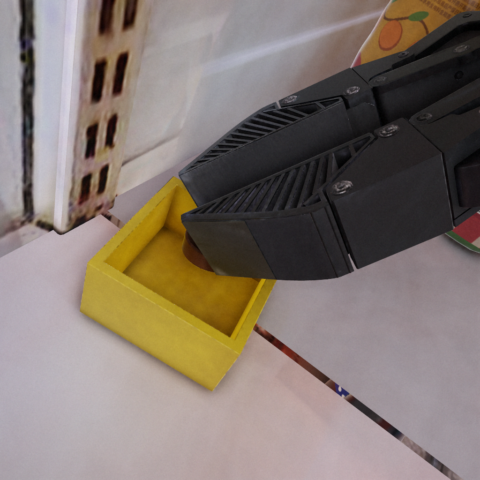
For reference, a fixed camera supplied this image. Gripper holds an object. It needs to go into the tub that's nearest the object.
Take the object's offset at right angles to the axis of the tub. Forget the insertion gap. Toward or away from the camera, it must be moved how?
Away from the camera
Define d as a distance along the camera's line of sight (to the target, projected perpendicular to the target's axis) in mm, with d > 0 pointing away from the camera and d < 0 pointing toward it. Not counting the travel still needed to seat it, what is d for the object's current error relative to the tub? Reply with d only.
-2
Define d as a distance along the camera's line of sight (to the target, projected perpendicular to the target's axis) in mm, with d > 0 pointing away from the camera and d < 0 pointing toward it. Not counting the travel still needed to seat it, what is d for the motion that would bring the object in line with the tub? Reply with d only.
2
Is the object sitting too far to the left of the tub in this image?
No
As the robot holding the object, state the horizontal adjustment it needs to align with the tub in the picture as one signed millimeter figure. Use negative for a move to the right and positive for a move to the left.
+3 mm
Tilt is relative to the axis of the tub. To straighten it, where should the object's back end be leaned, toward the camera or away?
It should be leaned toward the camera.
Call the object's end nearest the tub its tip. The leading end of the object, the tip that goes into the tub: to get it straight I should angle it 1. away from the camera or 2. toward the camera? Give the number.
1
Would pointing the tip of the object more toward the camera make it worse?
Yes
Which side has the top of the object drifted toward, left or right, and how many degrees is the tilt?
Left, 6°
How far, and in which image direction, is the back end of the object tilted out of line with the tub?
6° to the left
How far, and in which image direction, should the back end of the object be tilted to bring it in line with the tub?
6° to the right
